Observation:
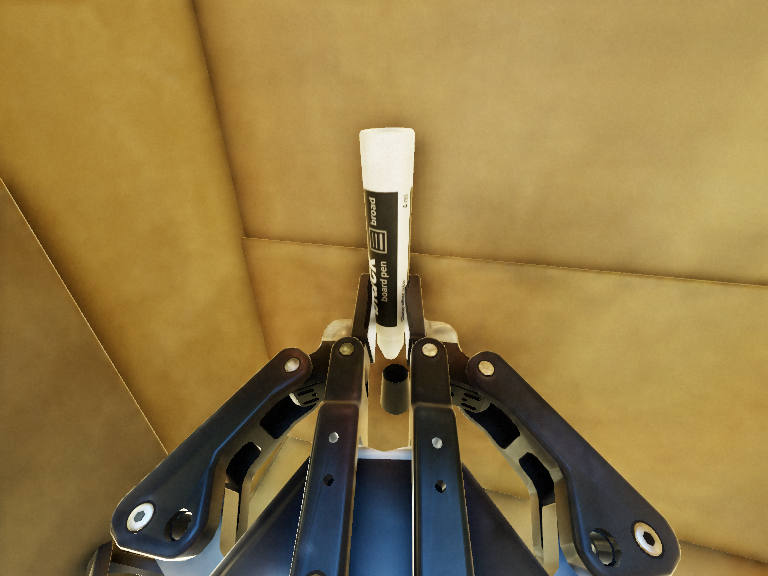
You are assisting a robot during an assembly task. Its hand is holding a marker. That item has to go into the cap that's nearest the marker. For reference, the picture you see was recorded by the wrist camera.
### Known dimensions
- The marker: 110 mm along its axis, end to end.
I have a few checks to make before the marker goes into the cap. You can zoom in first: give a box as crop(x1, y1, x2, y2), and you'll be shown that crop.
crop(320, 260, 470, 410)
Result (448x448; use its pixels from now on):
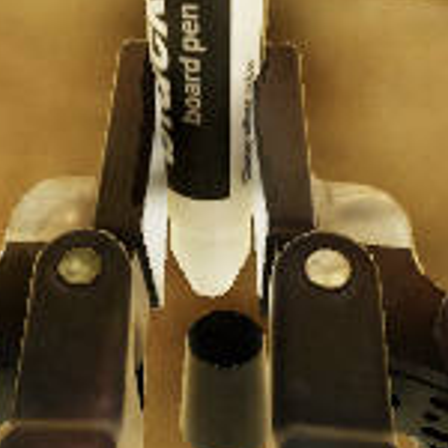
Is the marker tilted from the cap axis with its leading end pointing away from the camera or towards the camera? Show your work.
If it were straight, the marker would be seen about 49° from end-on
It's seen about 41° from end-on
Its back end leans 49 - 41 = 8° towards the camera, so its leading end points away from the camera
Final answer: Away
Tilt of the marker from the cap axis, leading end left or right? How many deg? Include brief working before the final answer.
Leading end at (211, 279)
50 mm back along its center line: (207, 60)
If it were straight, that would be at (206, 39)
The difference has a component of 1.2 px right
At about 6.32 px/mm, that's 1.2 / 6.32 = 0.2 mm
Its back end leans asin(0.2 / 50) = 0° that way
Final answer: 0°
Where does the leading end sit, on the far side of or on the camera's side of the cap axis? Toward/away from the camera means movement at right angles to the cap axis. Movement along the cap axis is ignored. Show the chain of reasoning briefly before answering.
Leading end at (211, 279), cap at (225, 338)
Gap along the axis ≈ 12.8 mm
Pushed straight in, it lands at (212, 330)
Its miss has a component of 8.6 px away from the camera
Scale that way ≈ 3.74 px/mm
Offset = 8.6 / 3.74 = 2.3 mm
Final answer: Far side
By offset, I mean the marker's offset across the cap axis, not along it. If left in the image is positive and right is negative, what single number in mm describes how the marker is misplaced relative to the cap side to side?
+2.6 mm
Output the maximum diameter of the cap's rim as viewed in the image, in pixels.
75 px
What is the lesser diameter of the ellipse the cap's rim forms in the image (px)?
56 px
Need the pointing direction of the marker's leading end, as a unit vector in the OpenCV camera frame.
[0.03, 0.82, 0.58]
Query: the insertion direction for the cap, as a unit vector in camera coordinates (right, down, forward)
[0.03, 0.89, 0.45]
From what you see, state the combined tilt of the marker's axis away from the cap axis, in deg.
8°
